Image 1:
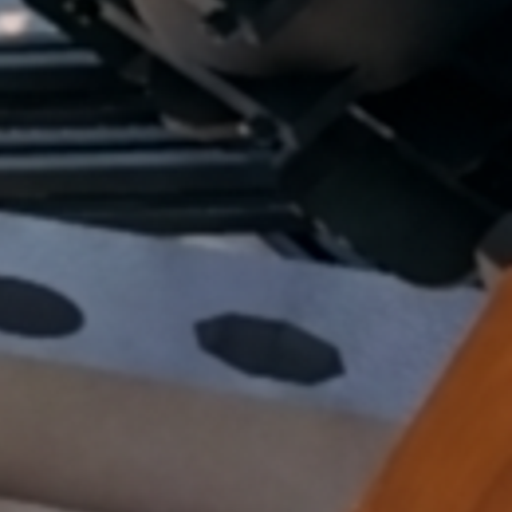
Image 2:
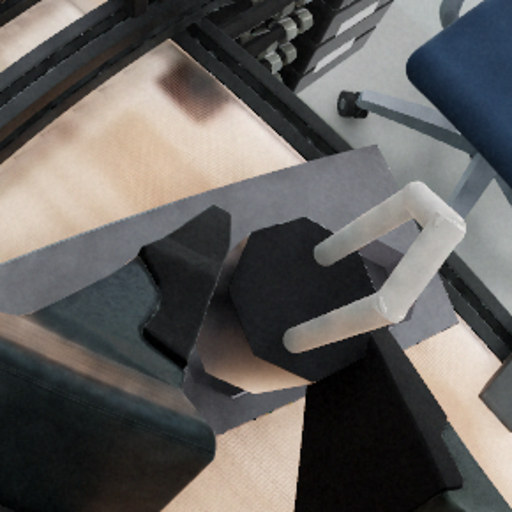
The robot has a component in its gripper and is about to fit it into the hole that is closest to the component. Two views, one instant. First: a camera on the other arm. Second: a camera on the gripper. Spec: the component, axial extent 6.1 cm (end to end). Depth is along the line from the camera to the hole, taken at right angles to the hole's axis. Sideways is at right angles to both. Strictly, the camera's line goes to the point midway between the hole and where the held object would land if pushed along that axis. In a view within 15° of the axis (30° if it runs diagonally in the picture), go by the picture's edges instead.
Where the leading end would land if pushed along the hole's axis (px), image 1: [257, 346]
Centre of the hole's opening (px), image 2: [232, 343]
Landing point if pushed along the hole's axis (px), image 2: [225, 346]
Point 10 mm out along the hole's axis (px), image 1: [294, 304]
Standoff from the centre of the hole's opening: 33.1 mm
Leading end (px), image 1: [343, 197]
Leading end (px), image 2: [251, 325]
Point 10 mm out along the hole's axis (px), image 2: [239, 338]
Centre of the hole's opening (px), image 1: [268, 348]

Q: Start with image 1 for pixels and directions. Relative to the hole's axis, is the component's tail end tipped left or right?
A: Right

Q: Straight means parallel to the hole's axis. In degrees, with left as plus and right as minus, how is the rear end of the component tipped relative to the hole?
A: -9°
